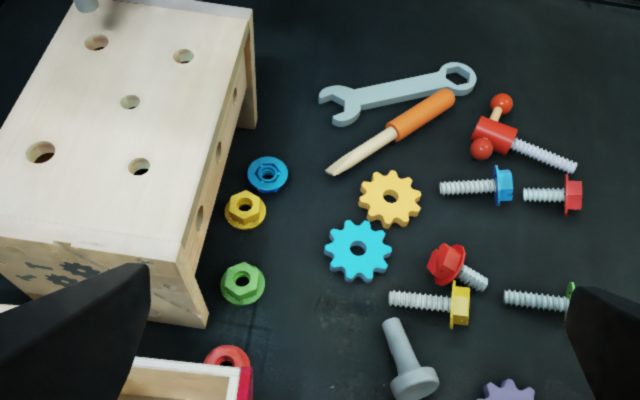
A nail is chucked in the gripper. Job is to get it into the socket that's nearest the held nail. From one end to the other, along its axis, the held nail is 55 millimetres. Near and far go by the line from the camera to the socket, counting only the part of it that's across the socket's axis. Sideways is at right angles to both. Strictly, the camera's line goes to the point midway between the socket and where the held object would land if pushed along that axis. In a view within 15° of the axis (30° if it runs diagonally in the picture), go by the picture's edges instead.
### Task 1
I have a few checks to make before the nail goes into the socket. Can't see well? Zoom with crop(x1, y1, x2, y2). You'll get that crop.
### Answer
crop(50, 0, 150, 100)
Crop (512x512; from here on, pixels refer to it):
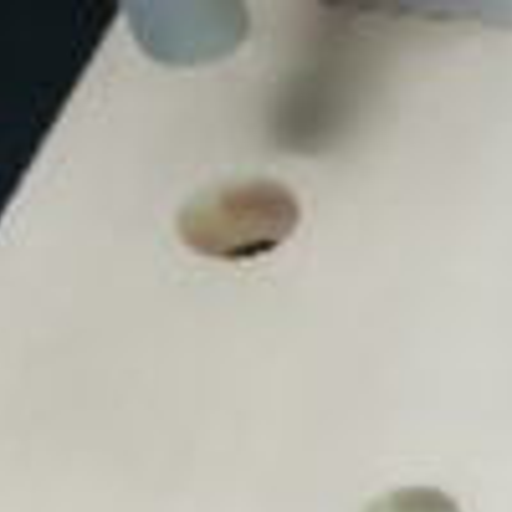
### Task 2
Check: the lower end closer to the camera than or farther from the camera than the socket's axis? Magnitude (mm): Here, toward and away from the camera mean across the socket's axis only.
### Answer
2.3 mm farther
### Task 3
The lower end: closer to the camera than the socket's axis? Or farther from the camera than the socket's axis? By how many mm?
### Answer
2.3 mm farther
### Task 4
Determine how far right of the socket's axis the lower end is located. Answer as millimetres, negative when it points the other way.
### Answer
3.1
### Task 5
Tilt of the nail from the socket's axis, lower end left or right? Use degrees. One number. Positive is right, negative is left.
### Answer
2
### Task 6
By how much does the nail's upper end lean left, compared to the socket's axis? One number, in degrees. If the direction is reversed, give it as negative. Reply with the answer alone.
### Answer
2
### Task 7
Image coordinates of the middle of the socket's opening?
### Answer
(238, 216)
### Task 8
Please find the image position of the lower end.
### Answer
(195, 31)
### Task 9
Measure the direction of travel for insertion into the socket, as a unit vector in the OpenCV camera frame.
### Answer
[-0.07, 0.52, 0.85]
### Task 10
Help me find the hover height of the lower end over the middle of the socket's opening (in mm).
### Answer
27.2
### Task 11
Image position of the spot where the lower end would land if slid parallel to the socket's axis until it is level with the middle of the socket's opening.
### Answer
(257, 199)
